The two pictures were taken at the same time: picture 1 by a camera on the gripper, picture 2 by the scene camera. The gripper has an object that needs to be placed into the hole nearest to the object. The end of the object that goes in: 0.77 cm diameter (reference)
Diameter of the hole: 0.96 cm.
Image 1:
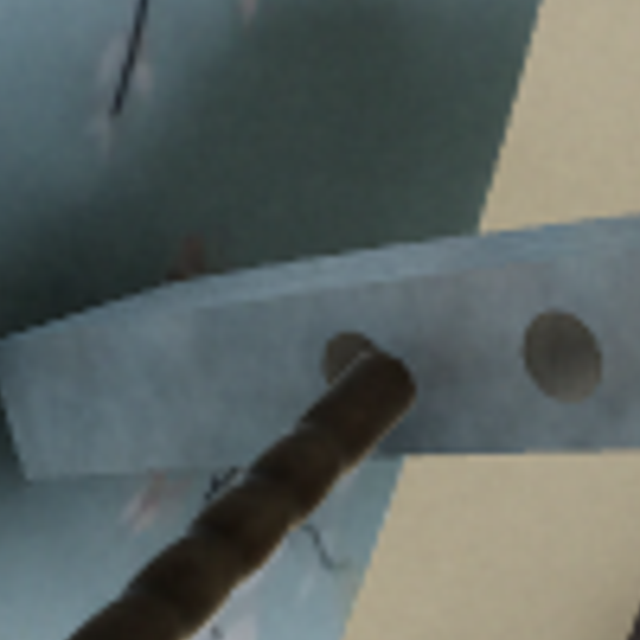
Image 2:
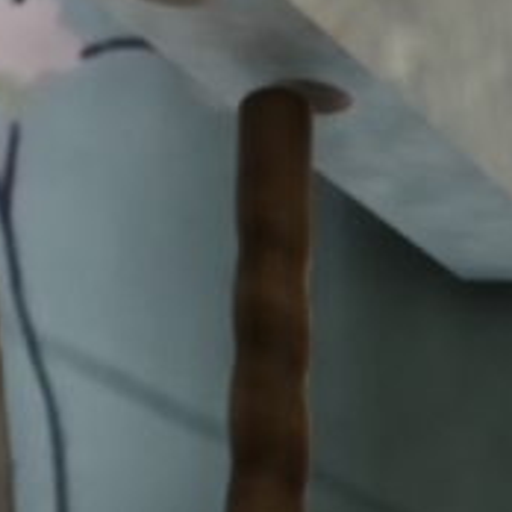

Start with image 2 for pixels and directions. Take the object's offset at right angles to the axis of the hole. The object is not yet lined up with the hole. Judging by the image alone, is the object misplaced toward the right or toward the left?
Toward the left

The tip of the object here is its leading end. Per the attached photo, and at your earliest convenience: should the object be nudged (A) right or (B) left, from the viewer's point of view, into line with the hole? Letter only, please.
A

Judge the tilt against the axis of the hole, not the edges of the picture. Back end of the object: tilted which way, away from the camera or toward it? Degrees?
Toward the camera, 12°

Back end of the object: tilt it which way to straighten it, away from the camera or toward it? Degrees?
Away from the camera, 12°

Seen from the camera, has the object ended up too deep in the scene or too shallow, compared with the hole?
Too shallow

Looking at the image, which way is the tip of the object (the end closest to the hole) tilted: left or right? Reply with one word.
left

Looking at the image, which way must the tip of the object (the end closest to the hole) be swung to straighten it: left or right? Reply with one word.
right

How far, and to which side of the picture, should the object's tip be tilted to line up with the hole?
6° to the right
